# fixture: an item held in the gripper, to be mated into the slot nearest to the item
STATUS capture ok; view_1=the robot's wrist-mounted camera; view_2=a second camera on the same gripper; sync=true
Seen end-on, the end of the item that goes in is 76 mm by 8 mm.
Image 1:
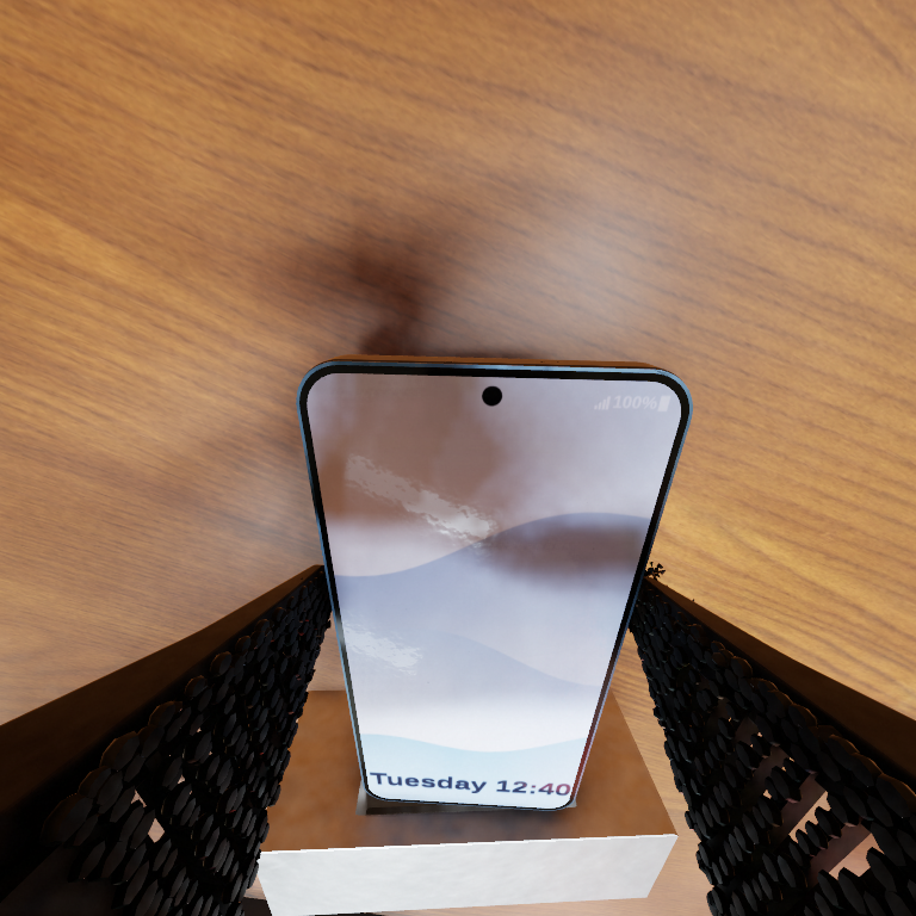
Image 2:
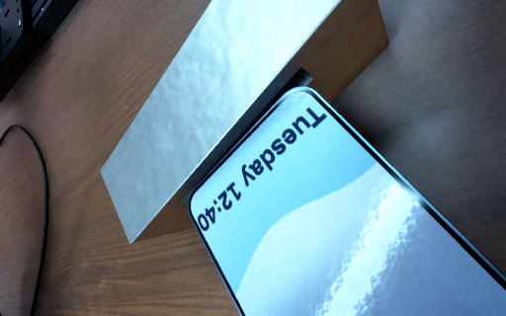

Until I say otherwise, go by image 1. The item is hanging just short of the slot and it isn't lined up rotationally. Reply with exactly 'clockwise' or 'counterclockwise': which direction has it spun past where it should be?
clockwise
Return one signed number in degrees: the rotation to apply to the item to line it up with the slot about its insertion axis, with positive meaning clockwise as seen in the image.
-5
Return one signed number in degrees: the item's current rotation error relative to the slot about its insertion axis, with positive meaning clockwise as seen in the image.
5
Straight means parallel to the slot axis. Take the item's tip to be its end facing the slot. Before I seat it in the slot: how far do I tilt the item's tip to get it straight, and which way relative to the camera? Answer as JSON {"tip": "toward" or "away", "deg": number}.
{"tip": "toward", "deg": 2}
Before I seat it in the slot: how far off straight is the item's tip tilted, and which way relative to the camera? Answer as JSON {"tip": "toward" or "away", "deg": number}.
{"tip": "away", "deg": 2}
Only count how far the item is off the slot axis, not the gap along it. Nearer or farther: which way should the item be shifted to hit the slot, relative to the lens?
Farther
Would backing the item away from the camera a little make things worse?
No
